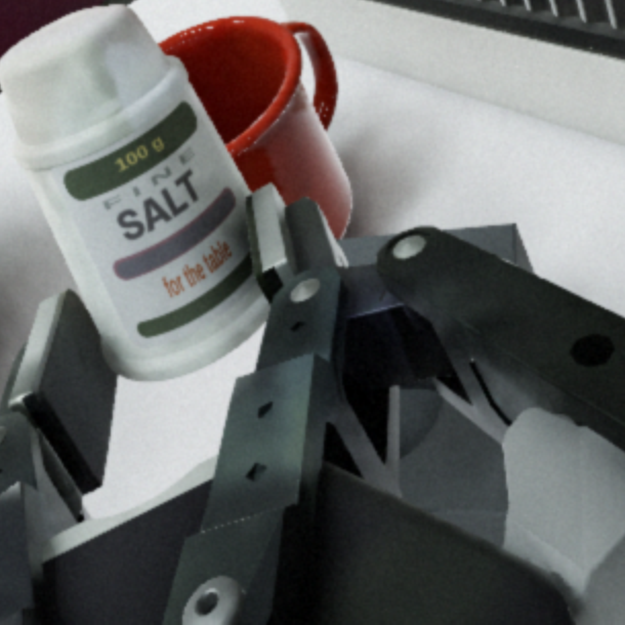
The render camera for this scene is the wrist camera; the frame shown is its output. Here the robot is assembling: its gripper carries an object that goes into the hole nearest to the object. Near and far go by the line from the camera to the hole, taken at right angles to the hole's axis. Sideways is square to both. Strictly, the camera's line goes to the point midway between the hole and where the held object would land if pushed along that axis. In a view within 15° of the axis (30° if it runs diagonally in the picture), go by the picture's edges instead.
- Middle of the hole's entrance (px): [366, 386]
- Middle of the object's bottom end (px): [200, 304]
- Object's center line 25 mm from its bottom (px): [150, 208]
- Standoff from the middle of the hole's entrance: 77.4 mm
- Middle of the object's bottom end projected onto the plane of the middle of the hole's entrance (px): [326, 486]

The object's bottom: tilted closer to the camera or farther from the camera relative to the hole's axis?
Closer

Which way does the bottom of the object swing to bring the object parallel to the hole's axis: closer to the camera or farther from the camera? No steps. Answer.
Farther

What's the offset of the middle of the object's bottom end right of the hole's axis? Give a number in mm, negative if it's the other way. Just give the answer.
-22.9

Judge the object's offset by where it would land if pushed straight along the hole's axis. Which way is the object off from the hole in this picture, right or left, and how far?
Left, 22.9 mm

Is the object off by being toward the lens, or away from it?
Toward the lens, 15.6 mm.

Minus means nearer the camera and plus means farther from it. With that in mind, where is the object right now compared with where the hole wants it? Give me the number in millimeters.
-15.6 mm
